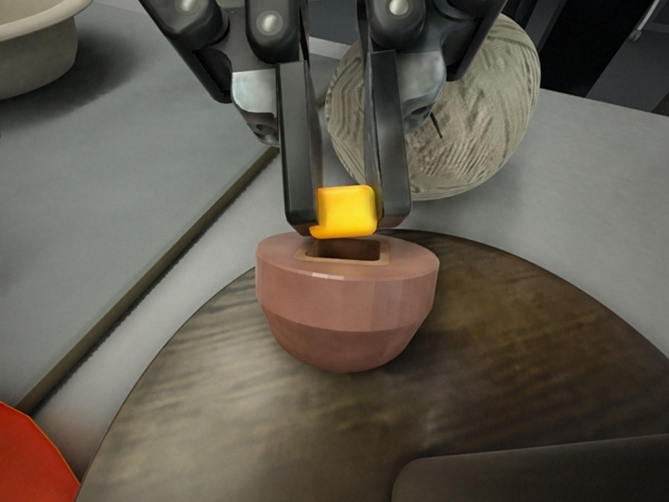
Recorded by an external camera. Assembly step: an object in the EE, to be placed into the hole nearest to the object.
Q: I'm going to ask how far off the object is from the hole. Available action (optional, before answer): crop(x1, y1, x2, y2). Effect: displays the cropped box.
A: crop(280, 150, 420, 290)
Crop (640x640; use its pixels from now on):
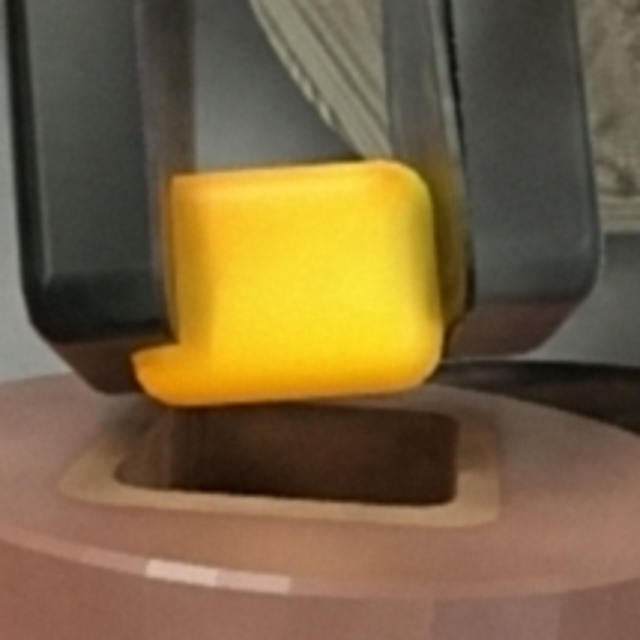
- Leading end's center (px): (310, 384)
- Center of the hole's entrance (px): (304, 444)
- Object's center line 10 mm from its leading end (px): (296, 211)
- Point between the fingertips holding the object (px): (304, 335)
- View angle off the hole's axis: 76 deg
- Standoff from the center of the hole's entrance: 3.6 mm
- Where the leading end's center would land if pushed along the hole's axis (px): (305, 444)
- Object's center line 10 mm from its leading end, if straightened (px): (323, 211)
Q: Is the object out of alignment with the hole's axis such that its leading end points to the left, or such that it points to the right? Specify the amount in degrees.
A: 9 deg right
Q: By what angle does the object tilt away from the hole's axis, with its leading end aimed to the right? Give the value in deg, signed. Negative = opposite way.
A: 9
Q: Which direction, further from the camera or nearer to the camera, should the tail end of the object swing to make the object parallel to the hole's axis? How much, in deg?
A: 5 deg nearer
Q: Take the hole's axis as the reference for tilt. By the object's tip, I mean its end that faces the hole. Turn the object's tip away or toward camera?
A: away
